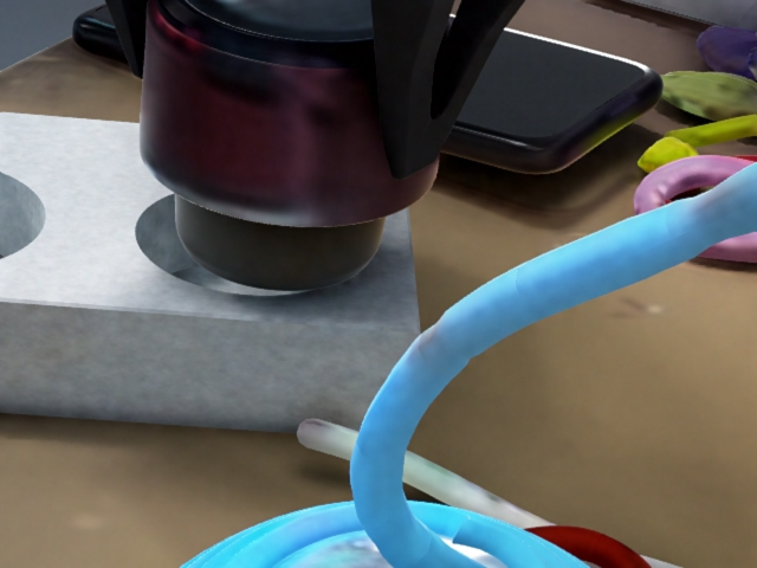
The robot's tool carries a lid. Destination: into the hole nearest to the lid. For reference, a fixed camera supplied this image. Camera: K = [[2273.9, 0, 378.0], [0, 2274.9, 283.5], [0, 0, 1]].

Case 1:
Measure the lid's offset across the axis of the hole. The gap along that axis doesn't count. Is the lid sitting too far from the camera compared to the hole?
No
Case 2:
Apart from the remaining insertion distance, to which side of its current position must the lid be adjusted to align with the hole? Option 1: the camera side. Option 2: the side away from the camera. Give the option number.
2
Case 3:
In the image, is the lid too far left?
No
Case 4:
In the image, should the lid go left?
Yes
